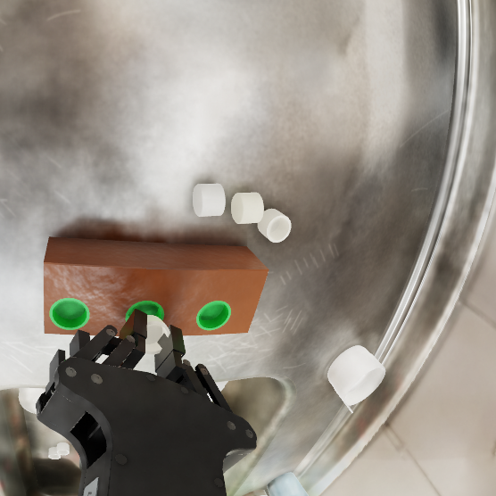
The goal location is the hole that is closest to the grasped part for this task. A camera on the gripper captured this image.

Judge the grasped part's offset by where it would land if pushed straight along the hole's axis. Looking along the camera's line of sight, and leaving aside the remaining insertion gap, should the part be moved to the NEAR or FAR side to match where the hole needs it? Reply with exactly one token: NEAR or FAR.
NEAR

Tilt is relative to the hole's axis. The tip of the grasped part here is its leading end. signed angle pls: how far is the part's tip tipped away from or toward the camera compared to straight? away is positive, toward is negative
+21°

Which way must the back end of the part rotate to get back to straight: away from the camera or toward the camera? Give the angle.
Away from the camera, 21°

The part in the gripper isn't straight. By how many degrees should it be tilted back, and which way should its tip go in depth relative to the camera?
21°, tip toward the camera

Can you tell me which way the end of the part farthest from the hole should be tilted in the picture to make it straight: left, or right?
Left

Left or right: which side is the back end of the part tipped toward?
Right

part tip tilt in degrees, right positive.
-6
